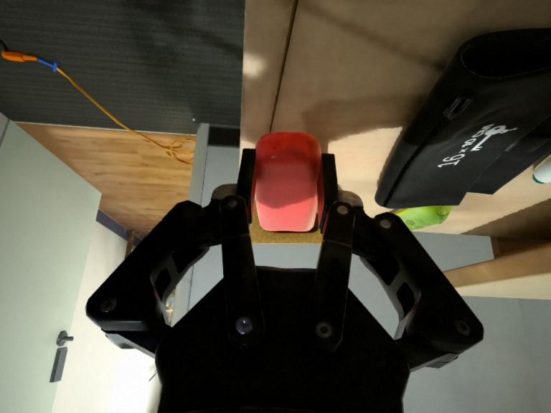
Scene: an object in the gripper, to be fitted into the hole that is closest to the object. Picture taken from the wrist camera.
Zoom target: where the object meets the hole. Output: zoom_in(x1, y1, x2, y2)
zoom_in(140, 130, 400, 390)
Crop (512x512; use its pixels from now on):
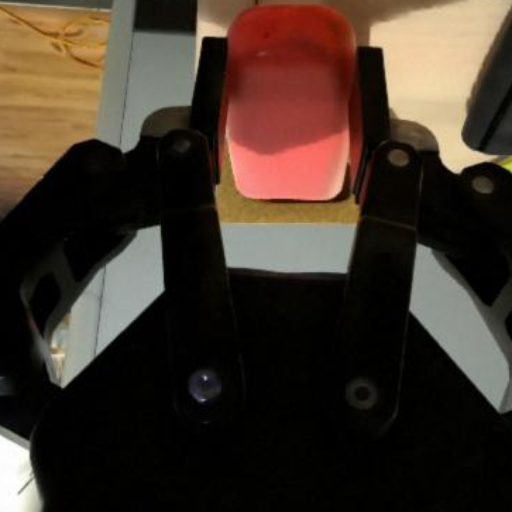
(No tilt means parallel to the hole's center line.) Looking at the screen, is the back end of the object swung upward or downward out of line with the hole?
upward
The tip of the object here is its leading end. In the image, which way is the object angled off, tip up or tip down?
Tip down
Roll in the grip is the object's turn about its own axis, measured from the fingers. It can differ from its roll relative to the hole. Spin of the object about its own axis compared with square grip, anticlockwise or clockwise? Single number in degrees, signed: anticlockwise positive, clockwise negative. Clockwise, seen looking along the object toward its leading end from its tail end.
+1
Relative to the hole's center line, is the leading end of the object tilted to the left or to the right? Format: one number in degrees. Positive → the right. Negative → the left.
-4
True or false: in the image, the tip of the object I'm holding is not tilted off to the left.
False
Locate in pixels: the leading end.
(289, 179)
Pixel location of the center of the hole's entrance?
(299, 179)
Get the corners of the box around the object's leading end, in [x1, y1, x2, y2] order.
[240, 159, 338, 200]
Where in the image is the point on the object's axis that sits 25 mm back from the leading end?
(289, 157)
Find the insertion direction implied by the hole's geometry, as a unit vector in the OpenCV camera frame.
[0.11, 0.06, 0.99]
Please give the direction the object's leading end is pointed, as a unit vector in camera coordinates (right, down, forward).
[0.03, 0.39, 0.92]
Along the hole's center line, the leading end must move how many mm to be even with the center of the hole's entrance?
Hard to tell from nearly end-on: probably 0 to 13 mm. A side view would help.
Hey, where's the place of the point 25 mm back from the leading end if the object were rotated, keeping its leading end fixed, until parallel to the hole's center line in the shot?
(284, 178)
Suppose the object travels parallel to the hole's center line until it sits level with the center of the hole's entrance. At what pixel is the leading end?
(290, 180)
